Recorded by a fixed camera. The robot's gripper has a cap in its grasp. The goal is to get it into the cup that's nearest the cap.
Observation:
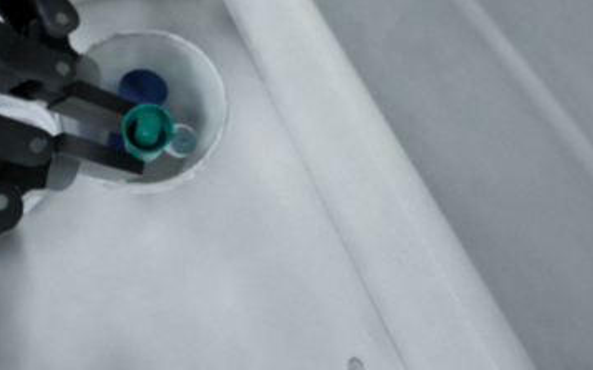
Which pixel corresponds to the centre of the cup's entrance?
(144, 101)
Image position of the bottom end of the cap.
(144, 144)
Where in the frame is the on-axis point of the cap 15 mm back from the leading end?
(147, 133)
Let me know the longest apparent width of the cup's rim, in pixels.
163
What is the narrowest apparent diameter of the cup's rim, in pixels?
149
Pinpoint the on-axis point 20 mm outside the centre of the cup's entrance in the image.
(144, 87)
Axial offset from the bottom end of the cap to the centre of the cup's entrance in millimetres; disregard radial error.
Can't tell exactly from this far: roughly 32 to 55 mm. A closer look would help.
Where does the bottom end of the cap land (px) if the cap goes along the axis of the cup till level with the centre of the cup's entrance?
(144, 162)
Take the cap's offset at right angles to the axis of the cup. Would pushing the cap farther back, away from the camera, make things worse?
No
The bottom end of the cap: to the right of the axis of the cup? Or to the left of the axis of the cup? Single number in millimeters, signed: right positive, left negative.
-0.7
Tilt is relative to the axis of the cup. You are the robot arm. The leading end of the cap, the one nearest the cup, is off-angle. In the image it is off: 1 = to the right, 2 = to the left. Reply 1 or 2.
2
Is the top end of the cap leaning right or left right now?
Right
